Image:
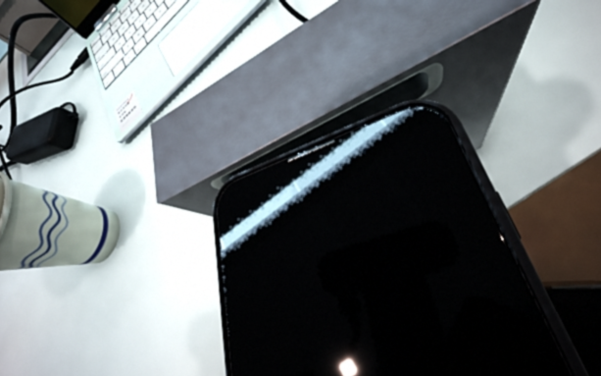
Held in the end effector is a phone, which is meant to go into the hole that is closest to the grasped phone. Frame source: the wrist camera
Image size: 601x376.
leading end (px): (313, 146)
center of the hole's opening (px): (316, 139)
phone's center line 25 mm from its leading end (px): (331, 218)
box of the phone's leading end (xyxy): [222, 91, 418, 185]
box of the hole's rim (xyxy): [223, 72, 428, 187]
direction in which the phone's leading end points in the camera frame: [-0.21, -0.91, 0.37]
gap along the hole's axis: 7.8 mm
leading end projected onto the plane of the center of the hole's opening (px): (307, 127)

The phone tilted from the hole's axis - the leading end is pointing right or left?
right

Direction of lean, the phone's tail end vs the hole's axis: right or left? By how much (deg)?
4° left

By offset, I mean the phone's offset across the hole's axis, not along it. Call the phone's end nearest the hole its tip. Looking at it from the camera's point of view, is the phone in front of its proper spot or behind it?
front

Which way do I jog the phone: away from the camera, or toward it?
away
